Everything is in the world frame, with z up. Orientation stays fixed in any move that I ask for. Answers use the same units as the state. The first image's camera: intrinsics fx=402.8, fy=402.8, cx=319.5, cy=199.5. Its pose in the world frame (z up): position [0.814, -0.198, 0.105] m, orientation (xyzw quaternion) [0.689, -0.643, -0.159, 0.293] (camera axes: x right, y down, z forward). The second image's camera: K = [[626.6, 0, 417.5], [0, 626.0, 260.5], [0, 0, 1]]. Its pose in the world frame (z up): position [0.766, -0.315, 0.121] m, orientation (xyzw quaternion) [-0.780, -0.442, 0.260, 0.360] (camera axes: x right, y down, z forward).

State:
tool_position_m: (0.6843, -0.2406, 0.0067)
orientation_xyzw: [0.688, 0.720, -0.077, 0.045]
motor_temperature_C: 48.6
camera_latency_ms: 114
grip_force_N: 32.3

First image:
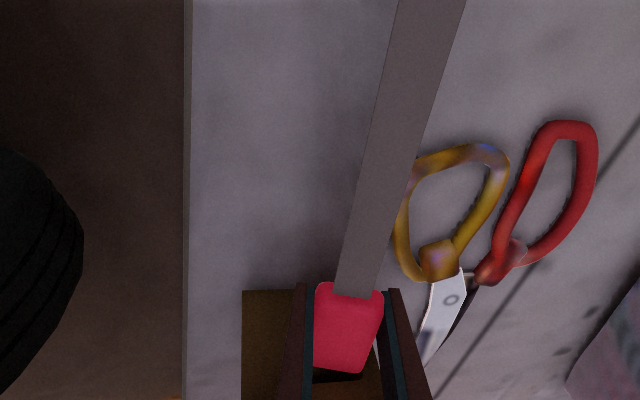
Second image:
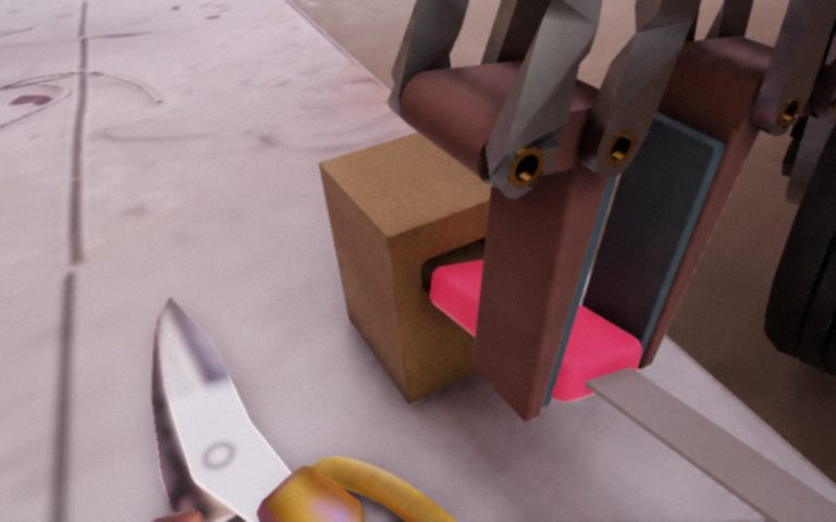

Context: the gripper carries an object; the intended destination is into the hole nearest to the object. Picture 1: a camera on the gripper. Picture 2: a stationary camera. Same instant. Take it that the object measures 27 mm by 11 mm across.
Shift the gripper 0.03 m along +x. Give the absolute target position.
(0.7143, -0.2406, 0.0067)
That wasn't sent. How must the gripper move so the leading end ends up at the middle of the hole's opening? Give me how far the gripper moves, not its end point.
(-0.0014, 0.0013, 0.0036)
